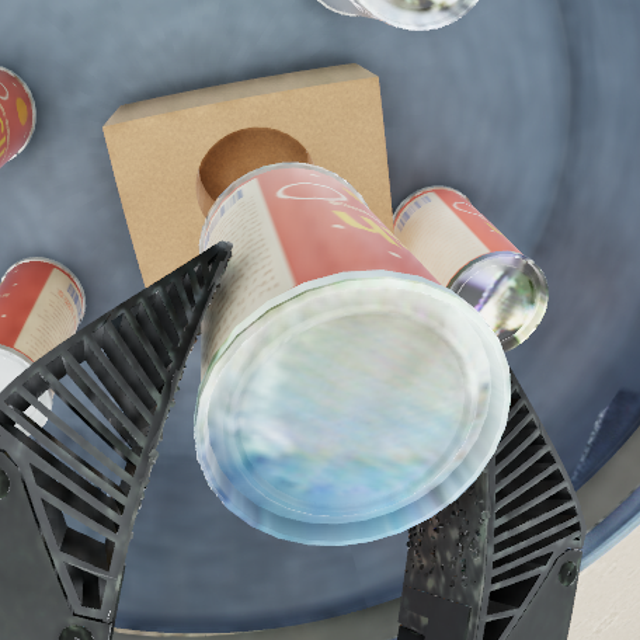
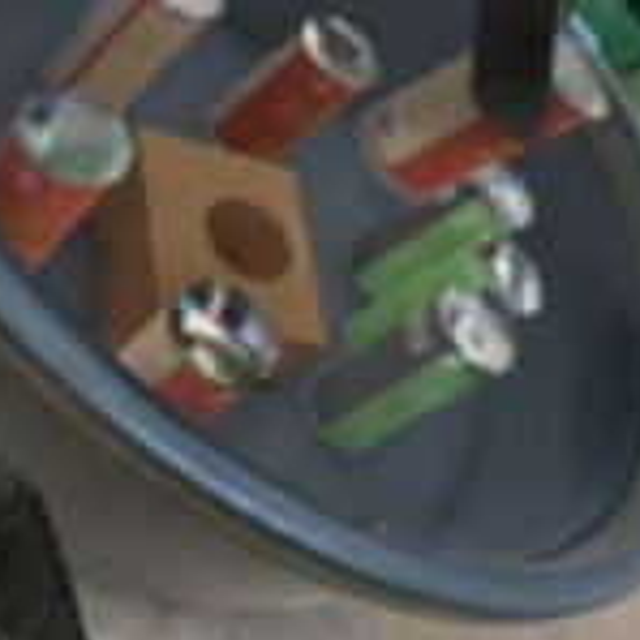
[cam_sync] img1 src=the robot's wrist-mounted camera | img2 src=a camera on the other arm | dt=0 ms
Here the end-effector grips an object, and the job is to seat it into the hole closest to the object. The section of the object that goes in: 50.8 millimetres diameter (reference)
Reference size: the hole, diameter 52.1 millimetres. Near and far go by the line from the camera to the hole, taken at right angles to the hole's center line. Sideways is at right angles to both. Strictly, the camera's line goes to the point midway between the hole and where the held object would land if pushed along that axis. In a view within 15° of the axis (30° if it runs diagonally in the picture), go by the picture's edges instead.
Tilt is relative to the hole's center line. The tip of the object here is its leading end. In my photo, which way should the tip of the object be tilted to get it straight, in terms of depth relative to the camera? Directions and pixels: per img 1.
Toward the camera
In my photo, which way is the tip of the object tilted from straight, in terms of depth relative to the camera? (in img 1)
Away from the camera
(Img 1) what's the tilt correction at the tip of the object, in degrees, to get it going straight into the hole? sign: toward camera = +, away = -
+5.3°
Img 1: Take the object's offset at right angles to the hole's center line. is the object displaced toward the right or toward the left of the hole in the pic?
toward the right
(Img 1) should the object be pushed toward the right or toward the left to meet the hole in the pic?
toward the left
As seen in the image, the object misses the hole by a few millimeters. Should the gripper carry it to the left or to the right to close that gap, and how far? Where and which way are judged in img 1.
To the left, 6.2 mm
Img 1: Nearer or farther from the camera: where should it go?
farther
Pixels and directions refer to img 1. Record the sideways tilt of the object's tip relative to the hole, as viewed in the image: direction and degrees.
Left, 2.3°
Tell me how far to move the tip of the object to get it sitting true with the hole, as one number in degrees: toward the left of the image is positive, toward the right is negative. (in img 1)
-2.3°
